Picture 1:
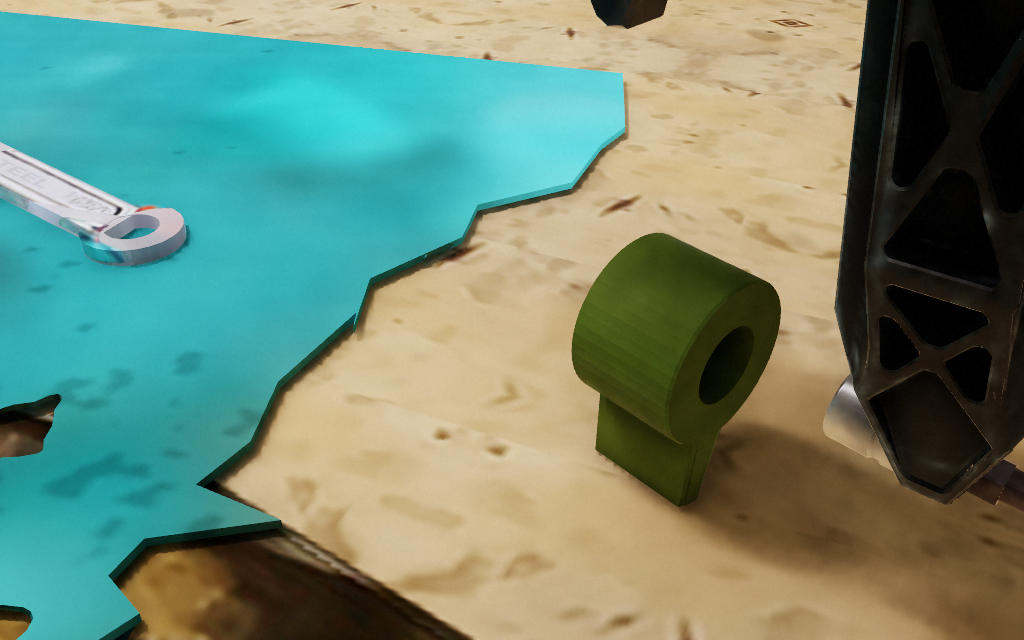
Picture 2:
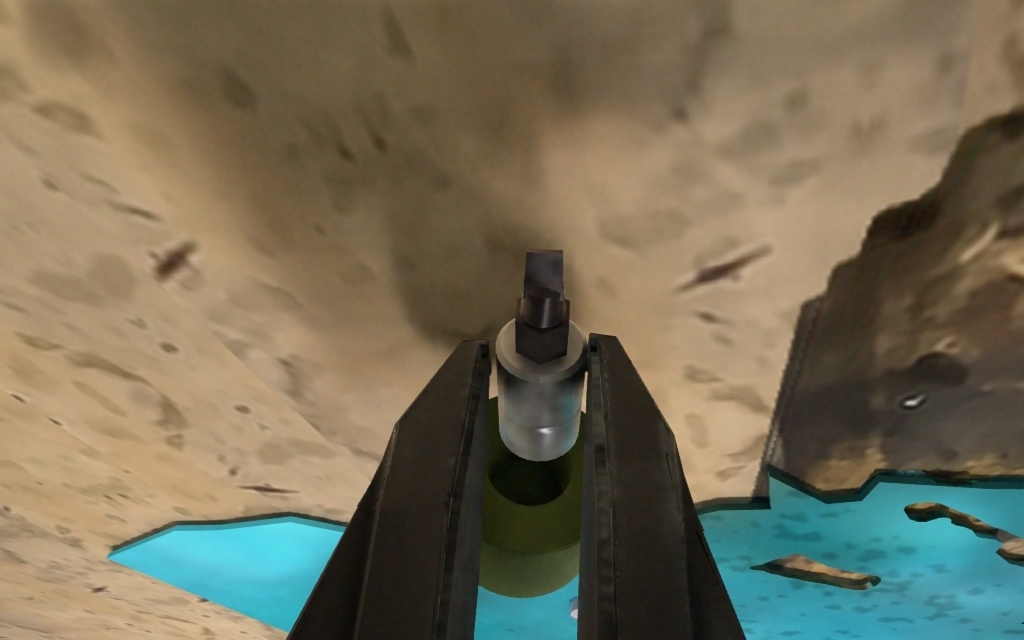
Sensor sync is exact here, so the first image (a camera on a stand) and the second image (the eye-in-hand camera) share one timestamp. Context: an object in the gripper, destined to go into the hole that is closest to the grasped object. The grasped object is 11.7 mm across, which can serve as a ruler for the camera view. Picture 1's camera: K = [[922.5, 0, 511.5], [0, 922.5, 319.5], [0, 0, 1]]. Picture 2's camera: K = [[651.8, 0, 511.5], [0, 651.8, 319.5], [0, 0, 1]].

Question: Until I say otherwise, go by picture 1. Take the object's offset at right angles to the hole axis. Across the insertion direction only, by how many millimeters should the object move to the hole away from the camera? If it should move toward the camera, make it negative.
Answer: +3.2 mm
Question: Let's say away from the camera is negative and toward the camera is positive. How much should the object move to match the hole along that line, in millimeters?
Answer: -3.2 mm
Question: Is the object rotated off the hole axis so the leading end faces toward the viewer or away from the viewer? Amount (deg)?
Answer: toward, 4.4°
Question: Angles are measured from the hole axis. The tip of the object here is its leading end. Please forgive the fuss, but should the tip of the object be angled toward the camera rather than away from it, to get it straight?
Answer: No
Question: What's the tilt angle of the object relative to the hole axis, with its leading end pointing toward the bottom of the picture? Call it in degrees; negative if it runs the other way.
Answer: 1.6
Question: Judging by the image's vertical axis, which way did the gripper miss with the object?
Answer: Up
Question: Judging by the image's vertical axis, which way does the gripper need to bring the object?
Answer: Down
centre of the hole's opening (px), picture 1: (727, 365)
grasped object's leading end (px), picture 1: (840, 400)
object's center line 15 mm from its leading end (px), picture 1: (934, 448)
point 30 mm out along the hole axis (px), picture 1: (886, 455)
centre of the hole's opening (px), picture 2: (529, 465)
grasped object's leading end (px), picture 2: (538, 428)
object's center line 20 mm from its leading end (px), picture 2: (541, 340)
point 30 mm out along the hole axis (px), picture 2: (546, 364)
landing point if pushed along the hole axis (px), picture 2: (527, 491)
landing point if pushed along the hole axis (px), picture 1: (731, 341)
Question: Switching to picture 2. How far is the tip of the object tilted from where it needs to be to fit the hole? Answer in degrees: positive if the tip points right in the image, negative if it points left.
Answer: +4.5°
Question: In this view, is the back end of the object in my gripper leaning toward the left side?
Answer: Yes
